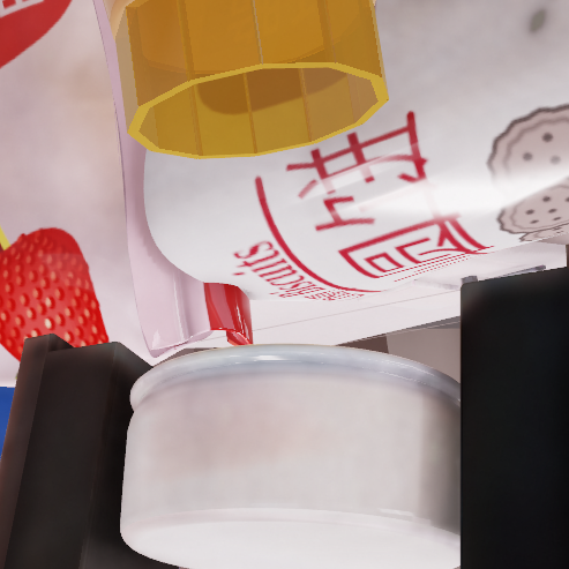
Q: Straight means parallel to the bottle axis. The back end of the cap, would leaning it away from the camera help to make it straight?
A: Yes
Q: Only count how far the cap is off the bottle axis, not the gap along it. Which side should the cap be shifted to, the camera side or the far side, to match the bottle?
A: The far side, 6.5 mm.
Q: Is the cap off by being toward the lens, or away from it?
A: Toward the lens, 6.5 mm.
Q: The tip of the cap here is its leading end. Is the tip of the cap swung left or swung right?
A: It's swung right.
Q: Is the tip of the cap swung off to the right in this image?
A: Yes.
